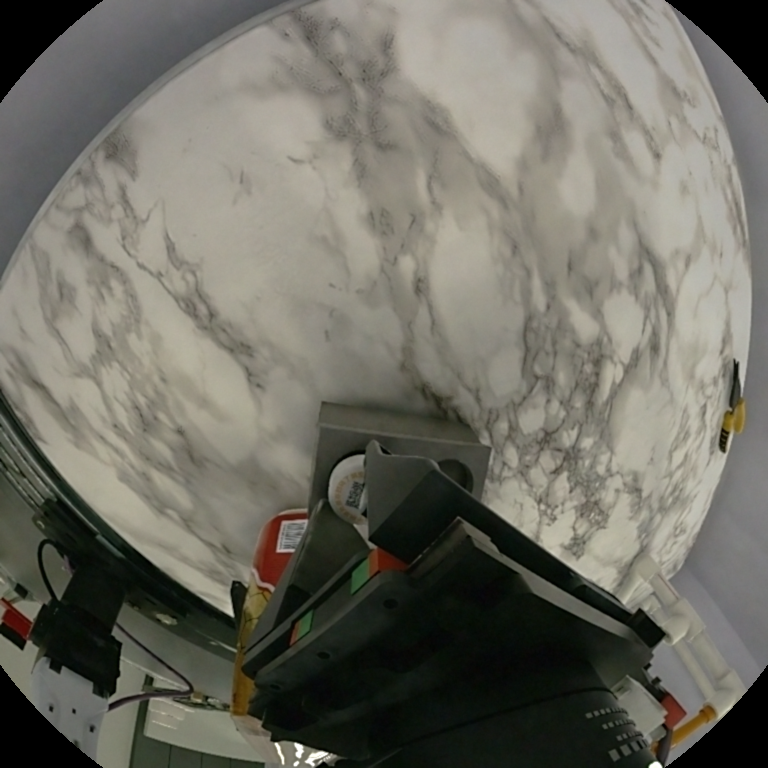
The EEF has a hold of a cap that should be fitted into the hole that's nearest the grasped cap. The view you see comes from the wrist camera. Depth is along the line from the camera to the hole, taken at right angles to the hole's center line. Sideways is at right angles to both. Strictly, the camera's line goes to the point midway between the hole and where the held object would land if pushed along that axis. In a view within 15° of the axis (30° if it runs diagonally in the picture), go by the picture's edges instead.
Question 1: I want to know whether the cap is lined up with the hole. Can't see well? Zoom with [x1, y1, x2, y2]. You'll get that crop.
[300, 420, 430, 550]
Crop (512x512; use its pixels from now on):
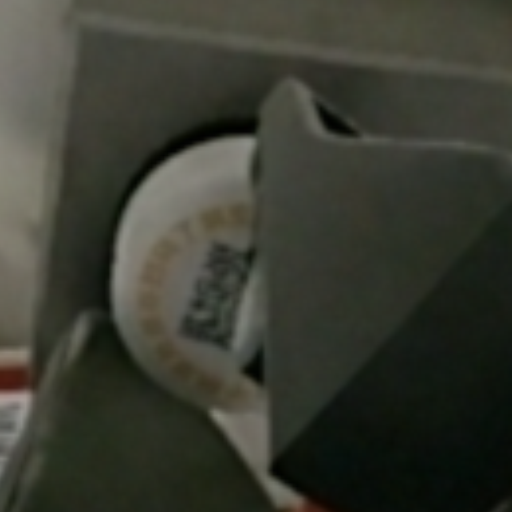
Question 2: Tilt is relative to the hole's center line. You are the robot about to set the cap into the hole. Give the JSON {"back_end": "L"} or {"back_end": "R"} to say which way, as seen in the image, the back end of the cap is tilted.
{"back_end": "L"}
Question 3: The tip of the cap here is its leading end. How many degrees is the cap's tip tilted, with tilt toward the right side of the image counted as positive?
11°
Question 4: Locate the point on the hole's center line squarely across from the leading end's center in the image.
(250, 256)
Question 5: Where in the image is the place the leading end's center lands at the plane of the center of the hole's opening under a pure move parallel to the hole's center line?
(240, 244)
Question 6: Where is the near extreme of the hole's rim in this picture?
(183, 131)
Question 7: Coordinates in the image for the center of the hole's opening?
(242, 241)
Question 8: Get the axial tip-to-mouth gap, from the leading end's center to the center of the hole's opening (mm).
6.1 mm
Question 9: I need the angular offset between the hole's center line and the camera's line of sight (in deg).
20°
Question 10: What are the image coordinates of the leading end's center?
(248, 259)
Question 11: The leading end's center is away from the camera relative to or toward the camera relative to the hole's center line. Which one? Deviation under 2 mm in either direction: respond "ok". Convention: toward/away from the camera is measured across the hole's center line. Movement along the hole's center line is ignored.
ok
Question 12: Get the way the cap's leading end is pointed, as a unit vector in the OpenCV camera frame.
[-0.05, -0.10, 0.99]
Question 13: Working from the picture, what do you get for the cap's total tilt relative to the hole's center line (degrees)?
11°
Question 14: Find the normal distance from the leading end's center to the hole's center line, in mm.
0.5 mm
